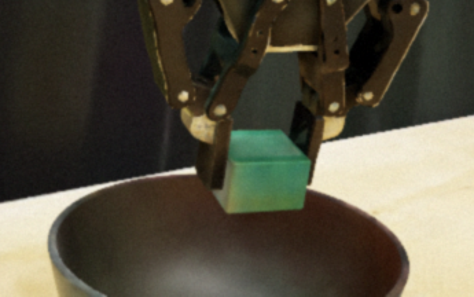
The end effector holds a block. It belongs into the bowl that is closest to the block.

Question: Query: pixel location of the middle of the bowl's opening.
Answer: (231, 235)
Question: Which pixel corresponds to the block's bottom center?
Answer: (251, 193)
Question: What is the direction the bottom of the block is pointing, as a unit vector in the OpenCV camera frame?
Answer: [-0.15, 0.96, 0.23]
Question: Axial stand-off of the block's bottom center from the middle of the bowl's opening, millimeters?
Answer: 17 mm
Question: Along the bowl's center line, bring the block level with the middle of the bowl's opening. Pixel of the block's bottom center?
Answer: (248, 226)
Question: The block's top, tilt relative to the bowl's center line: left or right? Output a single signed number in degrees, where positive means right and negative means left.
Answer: +3
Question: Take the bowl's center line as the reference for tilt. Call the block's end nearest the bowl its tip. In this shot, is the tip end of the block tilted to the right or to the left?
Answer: It's tilted to the left.
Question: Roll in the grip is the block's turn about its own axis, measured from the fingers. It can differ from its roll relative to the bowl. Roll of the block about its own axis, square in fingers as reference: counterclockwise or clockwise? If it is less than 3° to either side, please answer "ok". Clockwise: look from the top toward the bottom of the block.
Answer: ok
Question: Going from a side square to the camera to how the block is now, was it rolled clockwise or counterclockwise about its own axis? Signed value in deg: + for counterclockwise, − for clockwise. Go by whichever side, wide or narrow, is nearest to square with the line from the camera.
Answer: +25
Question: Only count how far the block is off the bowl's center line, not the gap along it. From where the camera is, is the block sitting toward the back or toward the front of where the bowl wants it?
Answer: back
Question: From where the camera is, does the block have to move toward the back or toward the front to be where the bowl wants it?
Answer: front
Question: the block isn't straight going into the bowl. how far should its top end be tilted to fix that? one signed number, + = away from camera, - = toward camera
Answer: +6°
